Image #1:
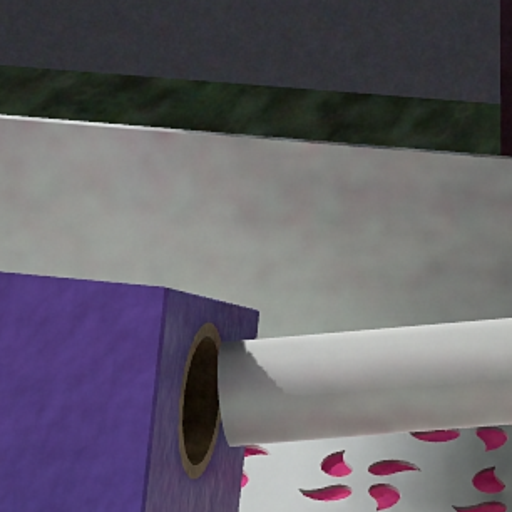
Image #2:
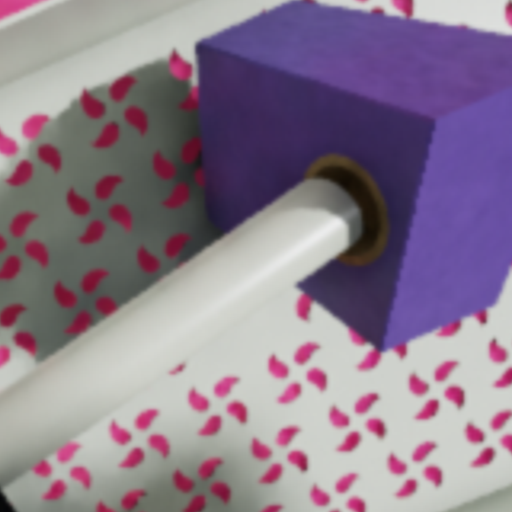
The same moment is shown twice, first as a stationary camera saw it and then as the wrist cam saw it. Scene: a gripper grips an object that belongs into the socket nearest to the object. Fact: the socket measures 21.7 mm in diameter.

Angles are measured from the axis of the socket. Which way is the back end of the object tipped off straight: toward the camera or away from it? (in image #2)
The back end is tipped toward the camera.
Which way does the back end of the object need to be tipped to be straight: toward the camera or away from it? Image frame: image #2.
The back end needs to be tipped away from the camera.
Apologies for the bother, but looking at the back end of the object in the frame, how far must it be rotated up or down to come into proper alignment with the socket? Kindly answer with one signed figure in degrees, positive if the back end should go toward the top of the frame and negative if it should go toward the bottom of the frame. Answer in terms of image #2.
+11°
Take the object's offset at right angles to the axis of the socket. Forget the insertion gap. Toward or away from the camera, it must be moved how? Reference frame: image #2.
Away from the camera
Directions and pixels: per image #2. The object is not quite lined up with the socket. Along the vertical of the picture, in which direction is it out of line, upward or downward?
Upward
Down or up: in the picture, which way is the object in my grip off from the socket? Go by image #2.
up
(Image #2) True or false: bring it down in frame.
True
